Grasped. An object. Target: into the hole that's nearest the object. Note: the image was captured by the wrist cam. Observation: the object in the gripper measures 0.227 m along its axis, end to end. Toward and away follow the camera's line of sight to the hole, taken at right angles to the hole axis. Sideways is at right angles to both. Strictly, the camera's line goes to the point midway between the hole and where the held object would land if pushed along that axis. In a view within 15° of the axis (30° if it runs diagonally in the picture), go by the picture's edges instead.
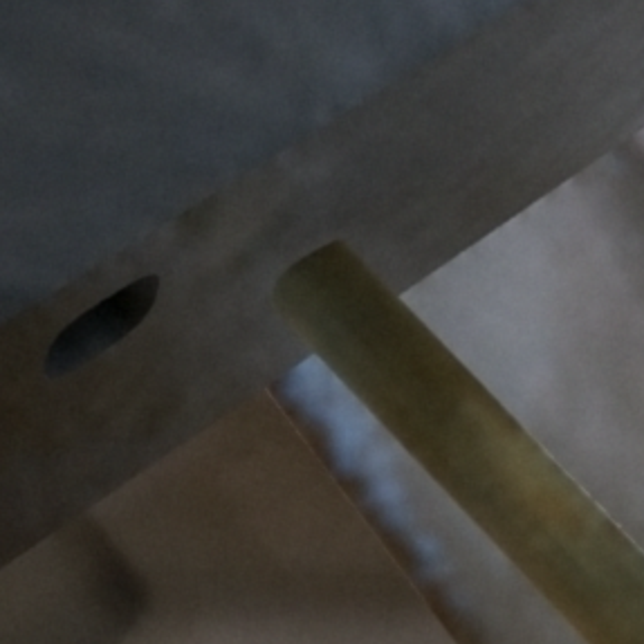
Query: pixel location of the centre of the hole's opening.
[102, 327]
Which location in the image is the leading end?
[308, 274]
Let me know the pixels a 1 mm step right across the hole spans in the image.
24.8
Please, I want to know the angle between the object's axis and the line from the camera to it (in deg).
71 degrees
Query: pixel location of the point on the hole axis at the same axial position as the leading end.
[133, 357]
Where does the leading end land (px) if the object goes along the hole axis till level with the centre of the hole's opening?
[280, 245]
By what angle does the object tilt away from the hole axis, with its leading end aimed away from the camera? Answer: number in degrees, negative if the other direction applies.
5
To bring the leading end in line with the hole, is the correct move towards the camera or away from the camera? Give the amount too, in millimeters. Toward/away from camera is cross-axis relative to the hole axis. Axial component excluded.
Towards, 7.7 mm
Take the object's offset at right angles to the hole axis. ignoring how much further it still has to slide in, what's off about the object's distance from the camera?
it's too far
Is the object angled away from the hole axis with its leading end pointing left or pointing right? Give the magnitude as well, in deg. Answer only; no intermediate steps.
Right, 1 degree
